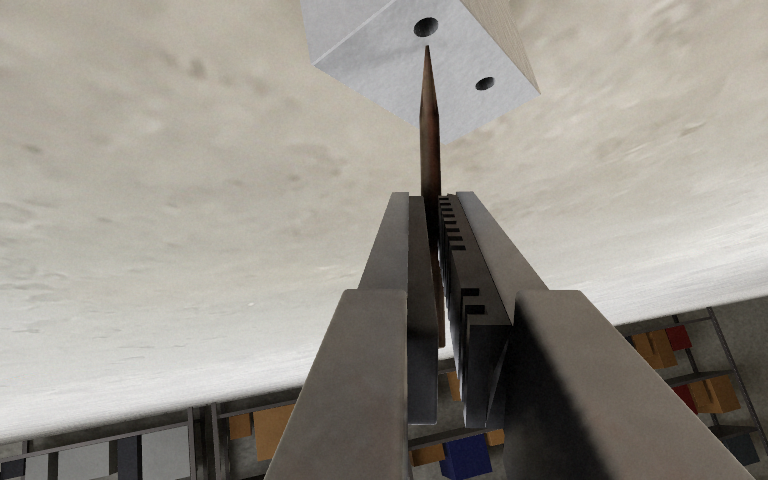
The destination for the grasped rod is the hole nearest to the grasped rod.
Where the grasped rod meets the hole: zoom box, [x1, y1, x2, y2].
[330, 0, 560, 230]
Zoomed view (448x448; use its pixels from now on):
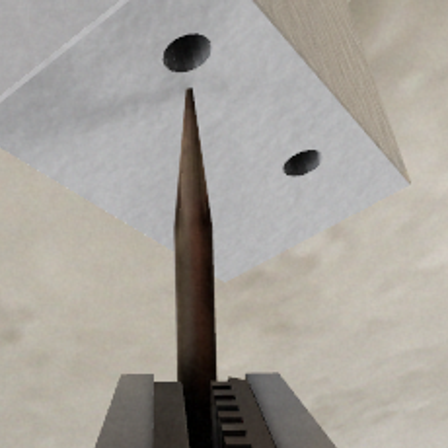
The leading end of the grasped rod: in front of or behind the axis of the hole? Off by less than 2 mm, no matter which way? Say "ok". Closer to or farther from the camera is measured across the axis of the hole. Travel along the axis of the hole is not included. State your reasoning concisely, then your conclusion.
Leading end at x=189, y=89, hole at x=187, y=53
Gap along the axis ≈ 0.4 mm
Pushed straight in, it lands at x=188, y=86
Its miss has a component of 31.5 px away from the viewer
Scale that way ≈ 6.32 px/mm
Offset = 31.5 / 6.32 = 5.0 mm
Answer: behind
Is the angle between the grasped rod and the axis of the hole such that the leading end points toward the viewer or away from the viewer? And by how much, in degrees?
11° toward
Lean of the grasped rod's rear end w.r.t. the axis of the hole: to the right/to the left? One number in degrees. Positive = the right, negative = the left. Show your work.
Leading end at x=189, y=89
30 mm back along its center line: x=196, y=352
If it were straight, that would be at x=253, y=325
The difference has a component of 64.2 px to the left
At about 9.55 px/mm, that's 64.2 / 9.55 = 6.7 mm
Its rear end leans asin(6.7 / 30) = 13° that way, so its leading end points to the right
Answer: -13
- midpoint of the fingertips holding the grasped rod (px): x=199, y=431
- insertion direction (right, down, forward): [-0.19, -0.93, 0.30]
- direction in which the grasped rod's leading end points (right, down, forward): [-0.02, -1.00, 0.08]
